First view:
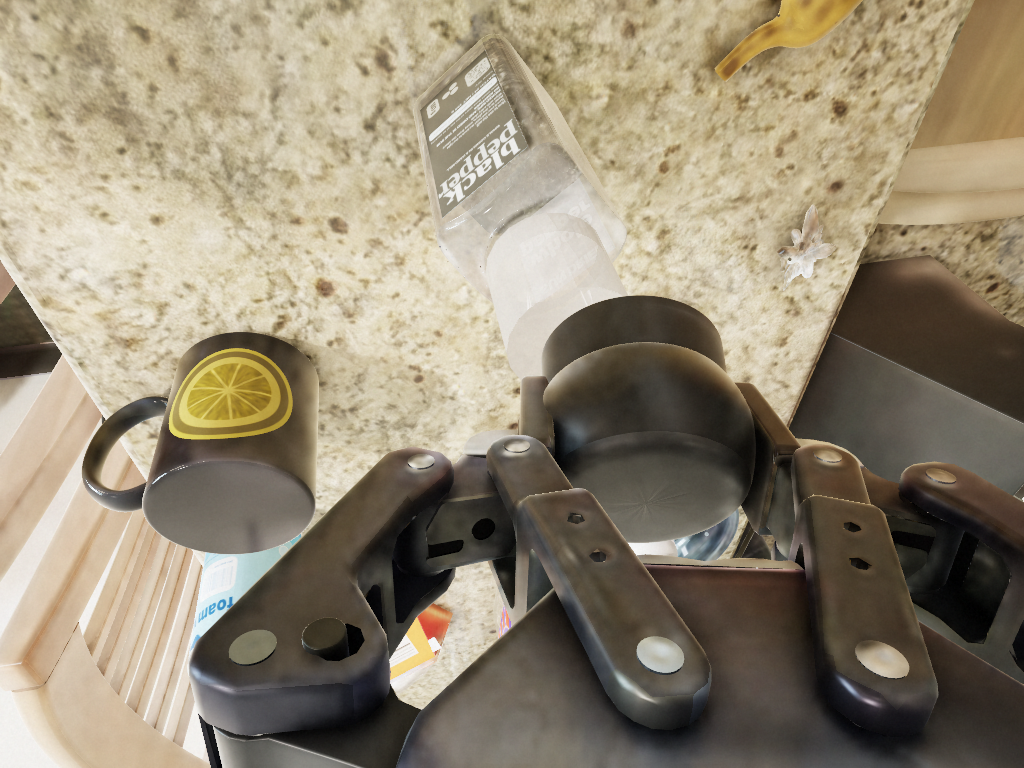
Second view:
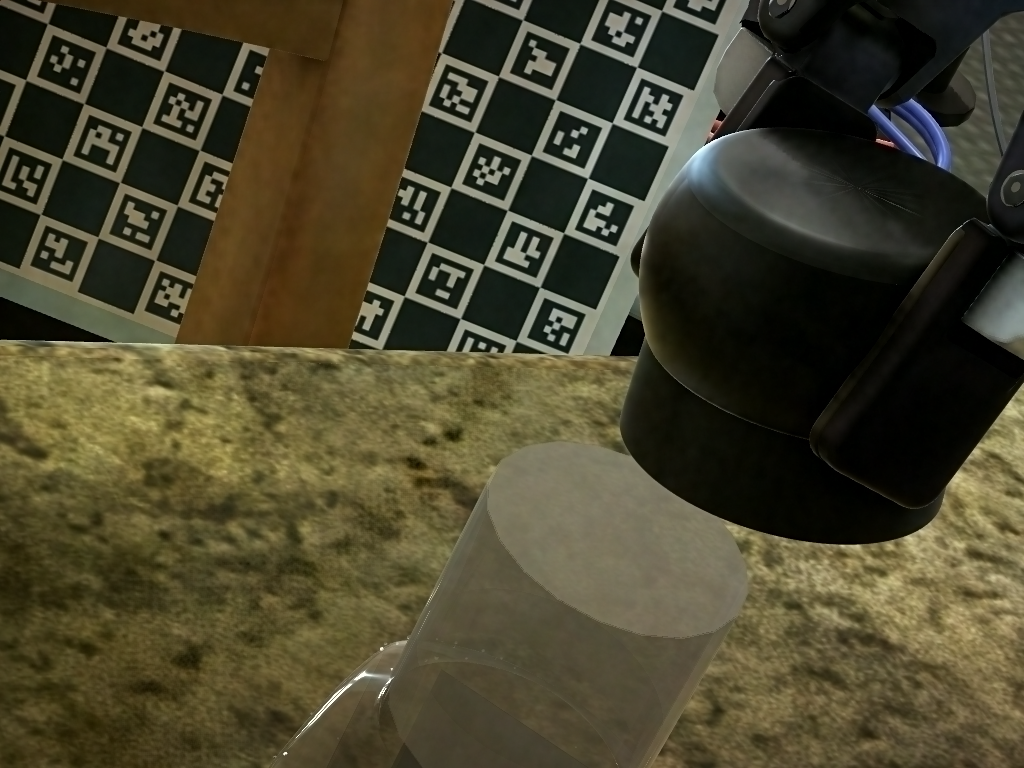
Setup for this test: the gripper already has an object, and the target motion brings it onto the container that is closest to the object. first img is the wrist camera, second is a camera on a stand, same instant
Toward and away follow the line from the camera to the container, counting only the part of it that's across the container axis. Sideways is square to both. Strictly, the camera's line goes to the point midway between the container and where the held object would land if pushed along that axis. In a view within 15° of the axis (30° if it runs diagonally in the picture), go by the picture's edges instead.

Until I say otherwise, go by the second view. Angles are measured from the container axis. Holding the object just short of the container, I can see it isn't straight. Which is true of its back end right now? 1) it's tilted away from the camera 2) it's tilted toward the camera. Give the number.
1
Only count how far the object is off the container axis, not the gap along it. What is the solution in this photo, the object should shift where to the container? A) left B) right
A
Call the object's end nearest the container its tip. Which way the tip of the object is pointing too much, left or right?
It points too much to the right.
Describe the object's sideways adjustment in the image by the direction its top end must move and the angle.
Right, 12°
